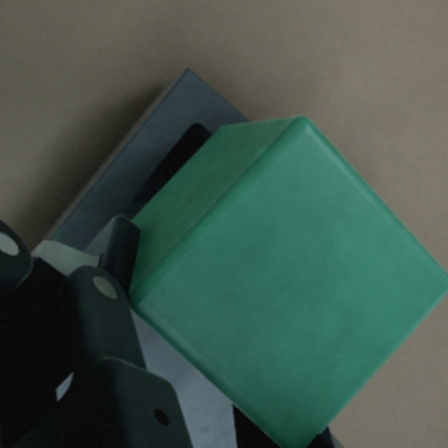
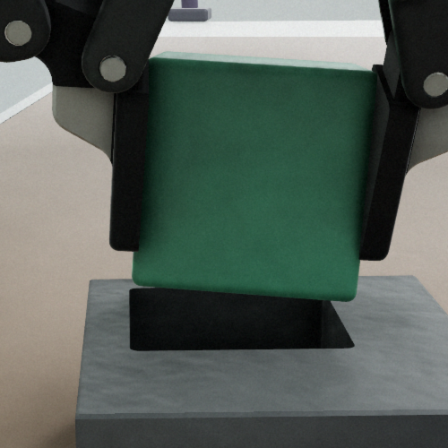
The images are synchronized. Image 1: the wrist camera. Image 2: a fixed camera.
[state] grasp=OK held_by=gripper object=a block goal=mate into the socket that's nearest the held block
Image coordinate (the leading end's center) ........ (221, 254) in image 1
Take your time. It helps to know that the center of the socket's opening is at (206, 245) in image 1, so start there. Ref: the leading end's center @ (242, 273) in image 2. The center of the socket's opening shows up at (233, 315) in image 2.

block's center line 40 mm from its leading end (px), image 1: (282, 283)
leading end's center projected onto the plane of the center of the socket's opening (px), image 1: (213, 248)
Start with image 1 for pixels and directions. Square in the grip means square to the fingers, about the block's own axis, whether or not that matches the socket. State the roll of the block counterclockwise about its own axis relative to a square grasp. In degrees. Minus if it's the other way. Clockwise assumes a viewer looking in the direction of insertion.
-6
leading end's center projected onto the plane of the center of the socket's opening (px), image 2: (241, 315)
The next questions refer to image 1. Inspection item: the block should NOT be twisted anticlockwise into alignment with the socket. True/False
False
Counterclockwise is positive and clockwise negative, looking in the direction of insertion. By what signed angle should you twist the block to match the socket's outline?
+5°
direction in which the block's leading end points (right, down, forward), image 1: [-0.21, -0.11, 0.97]
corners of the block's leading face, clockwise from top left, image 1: (222, 123), (340, 249), (220, 379), (92, 259)
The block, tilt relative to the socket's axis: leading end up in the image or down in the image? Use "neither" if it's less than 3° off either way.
neither
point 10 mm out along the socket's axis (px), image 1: (214, 250)
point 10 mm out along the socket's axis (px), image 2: (234, 275)
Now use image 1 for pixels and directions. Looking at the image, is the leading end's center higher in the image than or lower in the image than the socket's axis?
lower
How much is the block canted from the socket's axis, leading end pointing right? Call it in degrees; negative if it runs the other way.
-5
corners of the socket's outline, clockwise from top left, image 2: (129, 288), (321, 285), (356, 348), (129, 351)
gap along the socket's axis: 10.5 mm
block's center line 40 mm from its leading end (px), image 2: (257, 103)
